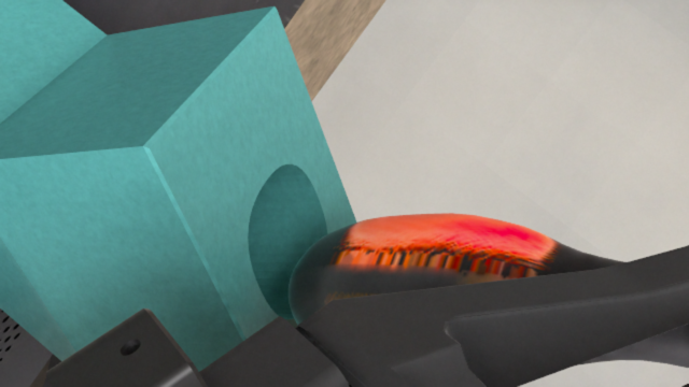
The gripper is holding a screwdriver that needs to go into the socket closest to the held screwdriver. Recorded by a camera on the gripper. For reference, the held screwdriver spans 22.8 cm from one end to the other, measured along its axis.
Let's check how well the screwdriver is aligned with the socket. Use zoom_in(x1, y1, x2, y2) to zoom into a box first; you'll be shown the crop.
zoom_in(120, 57, 450, 387)
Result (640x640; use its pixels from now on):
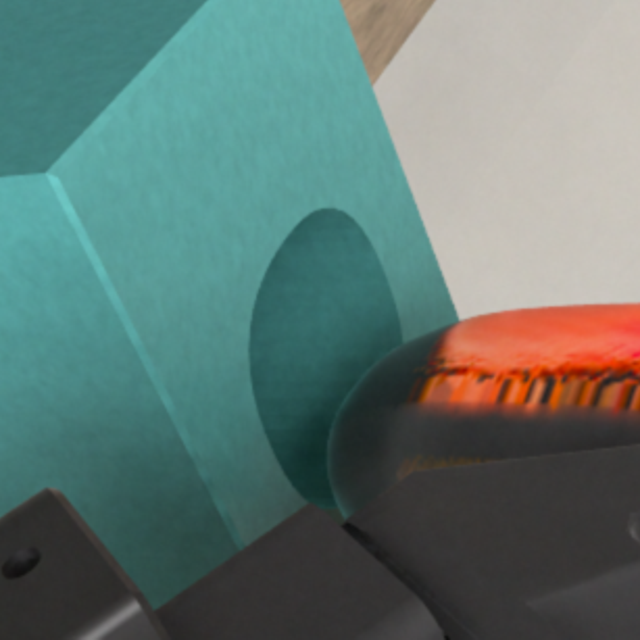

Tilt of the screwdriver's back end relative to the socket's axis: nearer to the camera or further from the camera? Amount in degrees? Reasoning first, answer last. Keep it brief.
If it were straight, the screwdriver would be seen about 60° from end-on
It's seen about 54° from end-on
Its back end leans 60 - 54 = 6° nearer to the camera, so its leading end points further from the camera
So: nearer, 6 degrees

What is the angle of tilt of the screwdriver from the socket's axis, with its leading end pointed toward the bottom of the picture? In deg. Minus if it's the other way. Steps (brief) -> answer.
Leading end at [366, 452]
10 mm back along its center line: [441, 458]
If it were straight, that would be at [446, 453]
The difference has a component of 4.5 px toward the bottom of the picture
At about 9.36 px/mm, that's 4.5 / 9.36 = 0.5 mm
Its back end leans asin(0.5 / 10) = 3° that way, so its leading end points toward the top of the picture
So: -3
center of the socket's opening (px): [332, 357]
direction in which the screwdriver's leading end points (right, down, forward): [-0.83, 0.01, 0.55]
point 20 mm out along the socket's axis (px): [493, 353]
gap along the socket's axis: 4.6 mm
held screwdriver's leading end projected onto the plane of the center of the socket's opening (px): [330, 452]
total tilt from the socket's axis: 7 degrees
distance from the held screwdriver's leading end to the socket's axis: 10.7 mm
